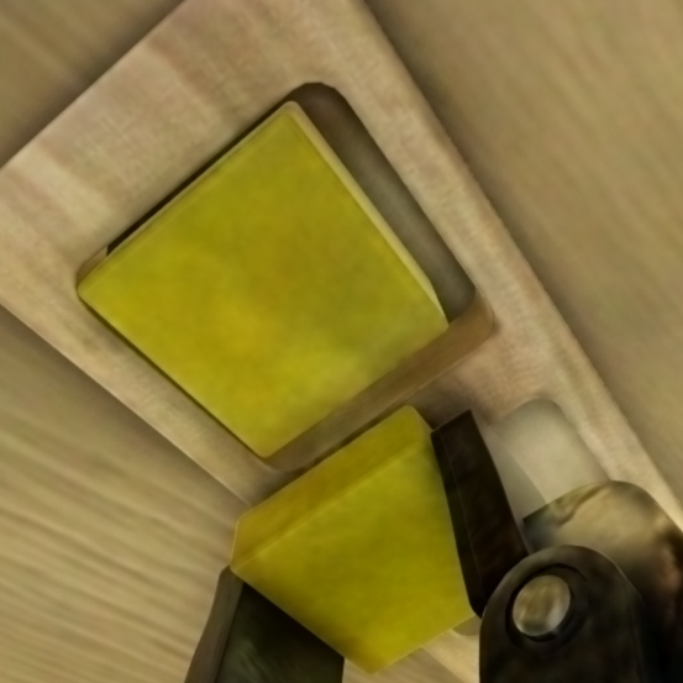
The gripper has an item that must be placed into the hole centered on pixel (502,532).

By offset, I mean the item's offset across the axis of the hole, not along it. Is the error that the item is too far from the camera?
No
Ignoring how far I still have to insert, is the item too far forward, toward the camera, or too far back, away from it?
It's too far forward.
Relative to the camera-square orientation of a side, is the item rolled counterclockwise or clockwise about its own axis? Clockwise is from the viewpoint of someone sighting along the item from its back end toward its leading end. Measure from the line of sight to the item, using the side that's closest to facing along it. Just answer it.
Counterclockwise
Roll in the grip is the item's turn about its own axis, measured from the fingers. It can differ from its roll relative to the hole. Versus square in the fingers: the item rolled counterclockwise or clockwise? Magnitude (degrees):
0°
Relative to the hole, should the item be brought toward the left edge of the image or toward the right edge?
It should be brought toward the right edge.
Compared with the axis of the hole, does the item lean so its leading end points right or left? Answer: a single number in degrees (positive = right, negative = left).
0
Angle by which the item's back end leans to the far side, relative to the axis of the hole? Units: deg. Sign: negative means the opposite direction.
0
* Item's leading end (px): (384,524)
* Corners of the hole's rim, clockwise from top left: (335,526), (548,387), (651,536), (466,643)
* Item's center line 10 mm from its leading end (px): (390,571)
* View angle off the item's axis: 41°
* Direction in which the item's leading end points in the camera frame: [-0.14, -0.50, 0.85]
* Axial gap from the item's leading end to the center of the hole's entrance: 0.0029 m
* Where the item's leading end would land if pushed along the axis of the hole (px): (383,512)
